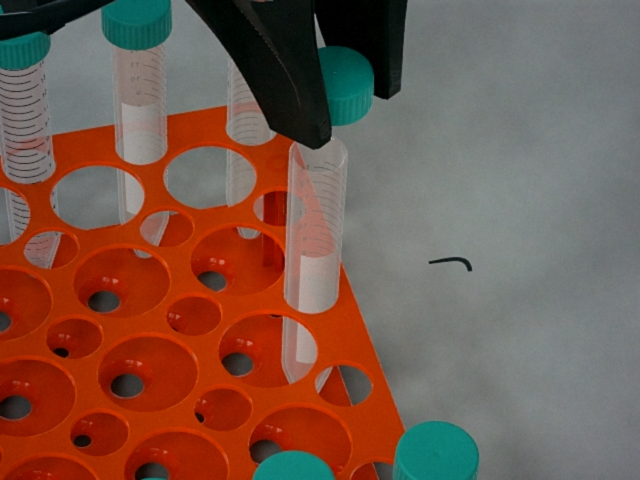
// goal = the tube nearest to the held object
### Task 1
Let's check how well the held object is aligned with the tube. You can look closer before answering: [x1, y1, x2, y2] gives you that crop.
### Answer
[240, 40, 430, 230]
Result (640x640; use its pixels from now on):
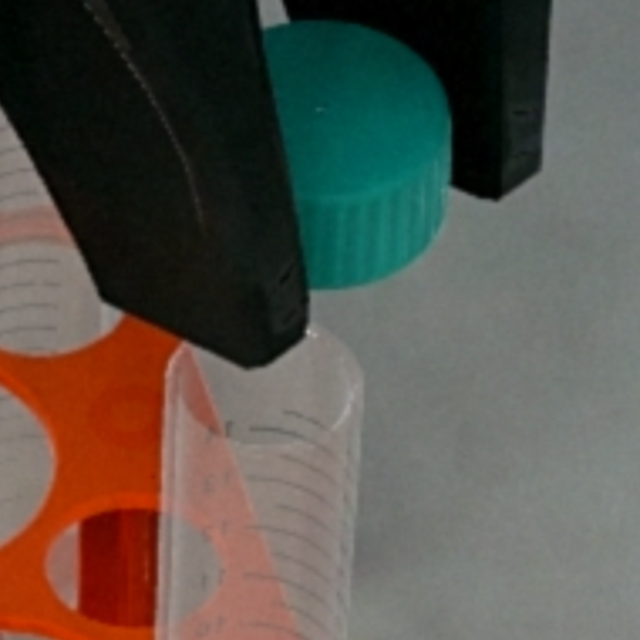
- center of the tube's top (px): [264, 383]
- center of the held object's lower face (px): [316, 198]
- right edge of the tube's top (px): [364, 388]
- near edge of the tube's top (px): [260, 455]
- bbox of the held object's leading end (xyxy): [186, 106, 447, 292]
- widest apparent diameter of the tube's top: 199 px
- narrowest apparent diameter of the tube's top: 142 px
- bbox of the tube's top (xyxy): [165, 313, 364, 455]
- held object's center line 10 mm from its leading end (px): [320, 111]
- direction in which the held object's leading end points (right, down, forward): [-0.03, 0.66, 0.76]
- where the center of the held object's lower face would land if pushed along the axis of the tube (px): [307, 377]
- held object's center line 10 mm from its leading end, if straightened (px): [321, 109]

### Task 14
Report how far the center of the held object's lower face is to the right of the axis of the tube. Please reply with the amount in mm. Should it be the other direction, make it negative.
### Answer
3.5

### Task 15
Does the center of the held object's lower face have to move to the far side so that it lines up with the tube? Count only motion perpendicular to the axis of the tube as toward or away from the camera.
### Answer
no
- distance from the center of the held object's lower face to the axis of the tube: 3.7 mm
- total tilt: 1 deg
